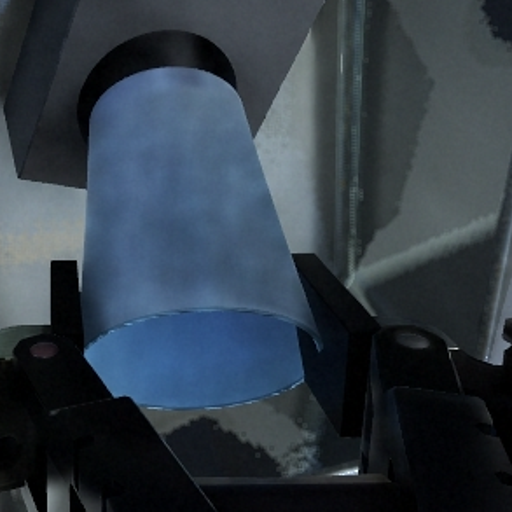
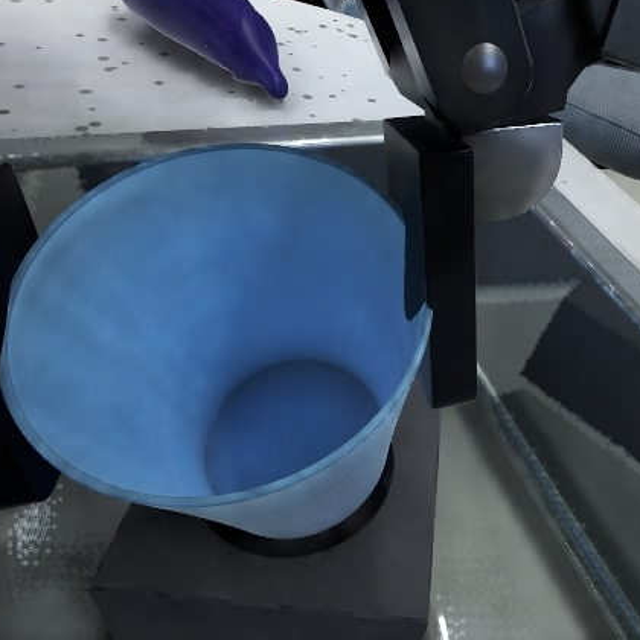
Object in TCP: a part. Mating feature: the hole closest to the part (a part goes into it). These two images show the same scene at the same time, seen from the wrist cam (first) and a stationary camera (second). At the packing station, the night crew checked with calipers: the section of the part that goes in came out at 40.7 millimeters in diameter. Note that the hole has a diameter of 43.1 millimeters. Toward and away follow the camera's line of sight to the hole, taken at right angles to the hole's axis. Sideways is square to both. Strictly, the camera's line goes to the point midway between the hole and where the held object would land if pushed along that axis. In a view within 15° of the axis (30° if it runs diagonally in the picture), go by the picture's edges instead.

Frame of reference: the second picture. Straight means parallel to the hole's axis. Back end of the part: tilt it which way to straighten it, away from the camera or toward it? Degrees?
Away from the camera, 18°
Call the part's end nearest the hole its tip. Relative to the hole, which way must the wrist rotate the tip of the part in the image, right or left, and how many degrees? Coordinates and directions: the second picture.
Left, 7 degrees
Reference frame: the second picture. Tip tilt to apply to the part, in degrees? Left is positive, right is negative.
+7°
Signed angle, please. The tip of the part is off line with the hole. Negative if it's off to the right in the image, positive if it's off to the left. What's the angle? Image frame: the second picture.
-7°
